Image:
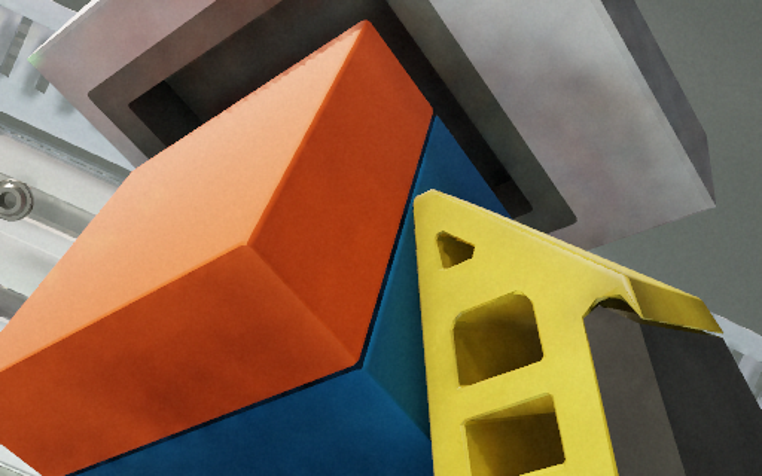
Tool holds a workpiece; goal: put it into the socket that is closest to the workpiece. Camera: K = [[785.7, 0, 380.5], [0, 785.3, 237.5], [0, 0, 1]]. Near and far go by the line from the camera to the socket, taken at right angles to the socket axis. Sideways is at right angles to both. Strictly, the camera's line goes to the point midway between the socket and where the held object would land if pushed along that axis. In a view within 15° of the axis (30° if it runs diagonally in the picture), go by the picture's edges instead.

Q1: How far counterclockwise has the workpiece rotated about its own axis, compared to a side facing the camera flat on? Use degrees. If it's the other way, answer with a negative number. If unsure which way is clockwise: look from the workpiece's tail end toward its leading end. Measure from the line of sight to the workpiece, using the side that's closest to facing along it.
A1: -34

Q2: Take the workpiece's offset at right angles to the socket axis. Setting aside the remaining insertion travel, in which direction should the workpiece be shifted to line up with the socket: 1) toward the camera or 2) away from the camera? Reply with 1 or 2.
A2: 1

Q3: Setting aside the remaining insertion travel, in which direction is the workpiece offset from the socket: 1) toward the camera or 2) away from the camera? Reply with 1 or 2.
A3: 2

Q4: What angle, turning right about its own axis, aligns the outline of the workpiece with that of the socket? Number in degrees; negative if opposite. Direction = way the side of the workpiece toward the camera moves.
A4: 1

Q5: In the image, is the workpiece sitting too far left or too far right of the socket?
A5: Right

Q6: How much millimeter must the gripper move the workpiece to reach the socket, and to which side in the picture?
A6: 6.5 mm to the left

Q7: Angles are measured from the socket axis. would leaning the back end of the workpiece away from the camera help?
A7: yes

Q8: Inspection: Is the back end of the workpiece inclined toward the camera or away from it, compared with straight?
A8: The back end is inclined 5° toward the camera.
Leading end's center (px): (338, 220)
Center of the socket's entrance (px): (327, 156)
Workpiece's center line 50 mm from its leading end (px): (248, 442)
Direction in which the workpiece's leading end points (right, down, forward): [0.19, -0.60, 0.77]
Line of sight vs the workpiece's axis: 39°
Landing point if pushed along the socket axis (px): (354, 180)
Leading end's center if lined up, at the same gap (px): (308, 196)
